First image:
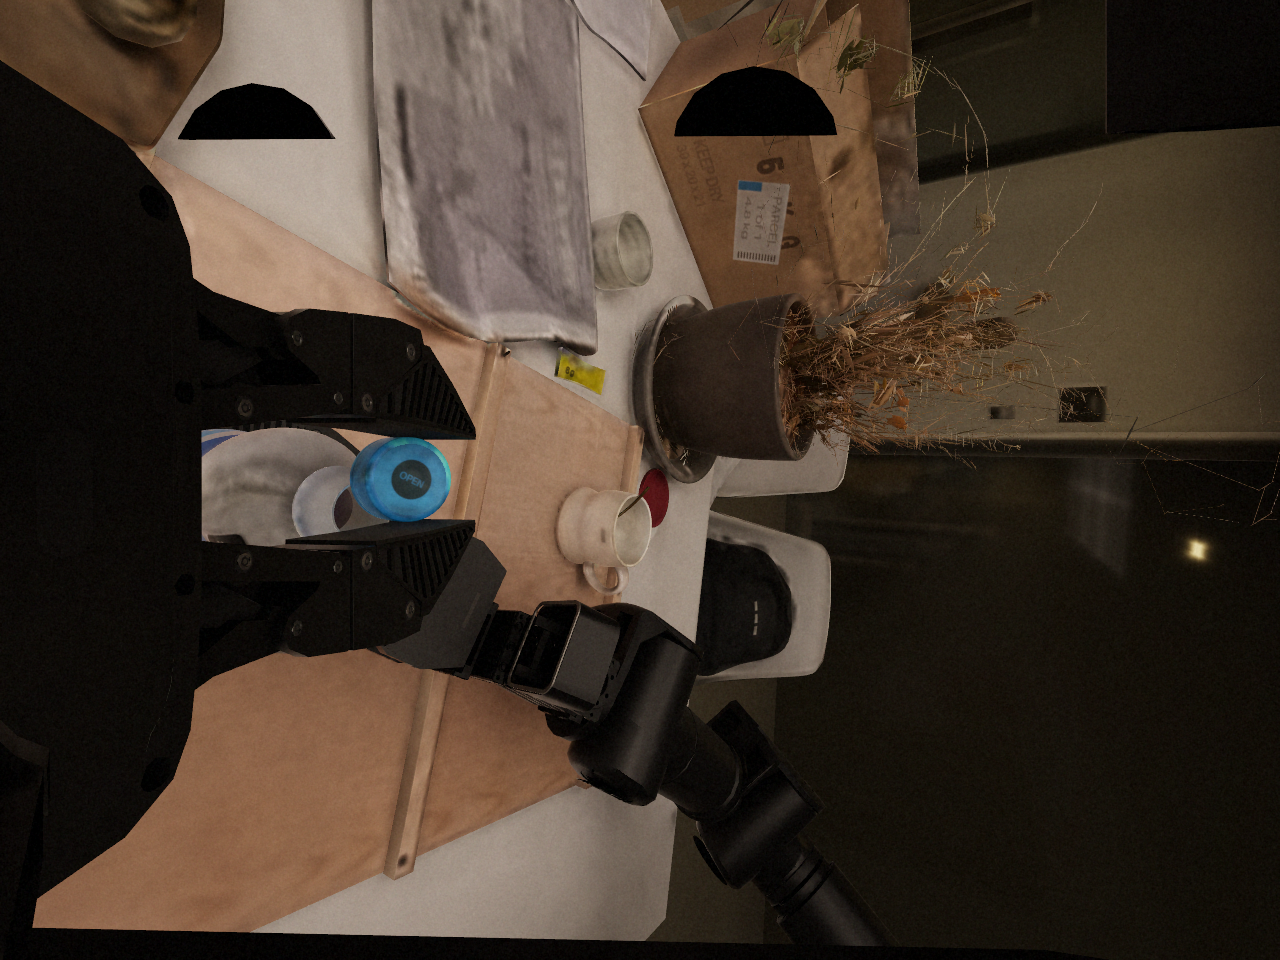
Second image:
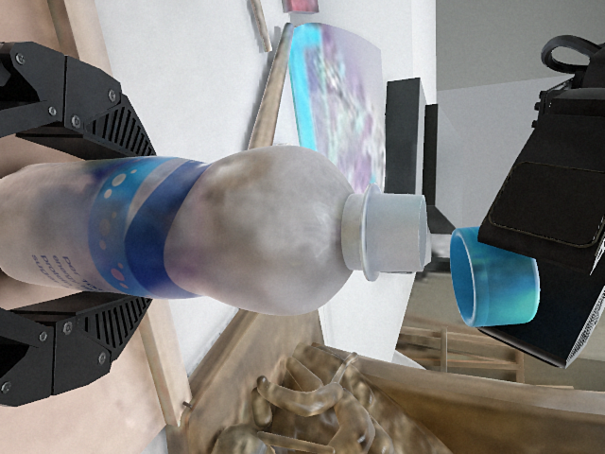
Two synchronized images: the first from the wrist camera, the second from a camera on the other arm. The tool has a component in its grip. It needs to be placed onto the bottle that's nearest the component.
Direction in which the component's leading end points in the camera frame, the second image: [-0.98, 0.10, 0.17]
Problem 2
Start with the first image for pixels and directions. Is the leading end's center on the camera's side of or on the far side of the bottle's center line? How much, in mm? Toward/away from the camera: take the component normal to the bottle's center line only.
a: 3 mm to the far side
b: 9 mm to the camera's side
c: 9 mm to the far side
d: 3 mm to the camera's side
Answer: a
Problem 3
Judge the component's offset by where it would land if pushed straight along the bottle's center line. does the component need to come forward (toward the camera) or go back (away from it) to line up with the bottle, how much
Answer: forward, 3 mm
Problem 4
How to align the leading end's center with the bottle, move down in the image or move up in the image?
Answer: Down
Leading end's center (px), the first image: (394, 478)
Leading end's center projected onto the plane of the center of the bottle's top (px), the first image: (375, 477)
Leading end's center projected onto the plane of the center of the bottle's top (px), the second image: (423, 274)
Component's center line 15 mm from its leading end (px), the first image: (409, 479)
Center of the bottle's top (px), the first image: (362, 511)
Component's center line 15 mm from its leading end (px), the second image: (512, 272)
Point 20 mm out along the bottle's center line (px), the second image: (492, 235)
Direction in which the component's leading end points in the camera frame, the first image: [-0.69, -0.02, 0.72]
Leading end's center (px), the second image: (461, 276)
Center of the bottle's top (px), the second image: (423, 233)
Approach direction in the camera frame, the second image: [-0.91, -0.02, 0.41]
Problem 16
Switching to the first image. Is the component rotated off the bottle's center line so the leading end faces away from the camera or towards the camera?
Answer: Away
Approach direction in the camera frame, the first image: [-0.86, -0.04, 0.51]
